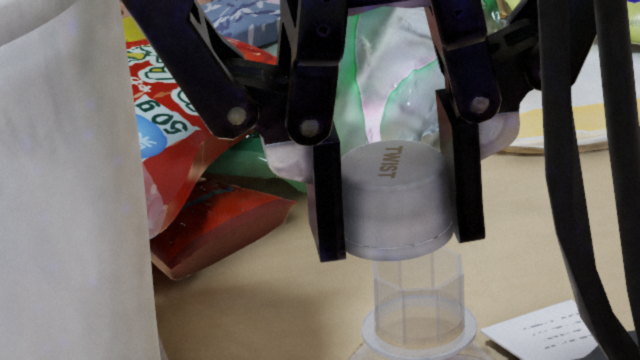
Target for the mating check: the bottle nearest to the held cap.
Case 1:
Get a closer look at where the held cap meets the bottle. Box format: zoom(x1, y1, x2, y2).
zoom(260, 120, 500, 360)
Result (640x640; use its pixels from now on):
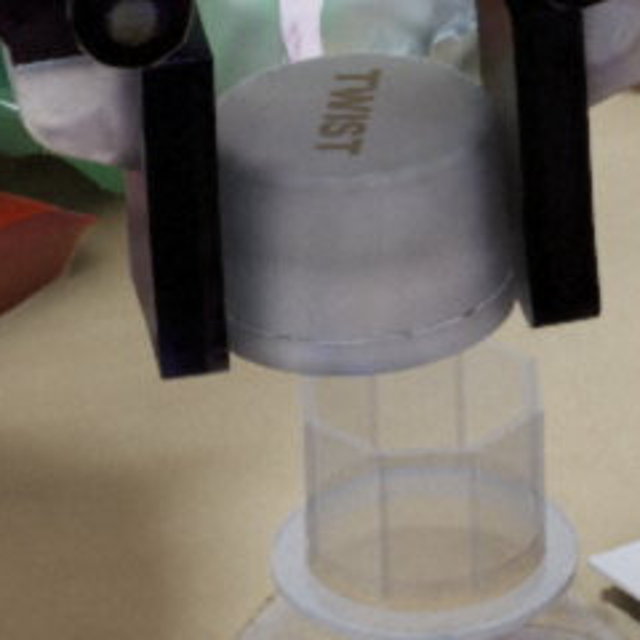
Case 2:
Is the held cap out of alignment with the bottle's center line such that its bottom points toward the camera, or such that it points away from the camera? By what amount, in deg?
toward, 3°
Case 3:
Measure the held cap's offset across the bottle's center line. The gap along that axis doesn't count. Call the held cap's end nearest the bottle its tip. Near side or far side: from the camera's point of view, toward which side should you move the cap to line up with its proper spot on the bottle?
Far side
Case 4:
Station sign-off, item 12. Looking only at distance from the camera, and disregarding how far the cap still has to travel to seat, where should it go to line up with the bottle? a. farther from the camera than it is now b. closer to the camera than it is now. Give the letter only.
a
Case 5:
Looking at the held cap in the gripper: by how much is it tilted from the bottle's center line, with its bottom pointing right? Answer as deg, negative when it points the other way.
2
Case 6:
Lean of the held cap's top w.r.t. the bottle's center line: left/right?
left
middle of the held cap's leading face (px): (360, 300)
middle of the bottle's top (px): (420, 389)
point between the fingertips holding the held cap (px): (365, 306)
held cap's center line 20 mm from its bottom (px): (346, 126)
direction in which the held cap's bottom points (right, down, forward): [0.08, 0.89, 0.45]
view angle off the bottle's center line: 58°
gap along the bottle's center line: 14 mm
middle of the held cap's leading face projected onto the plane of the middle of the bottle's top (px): (364, 414)
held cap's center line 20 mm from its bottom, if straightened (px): (354, 131)
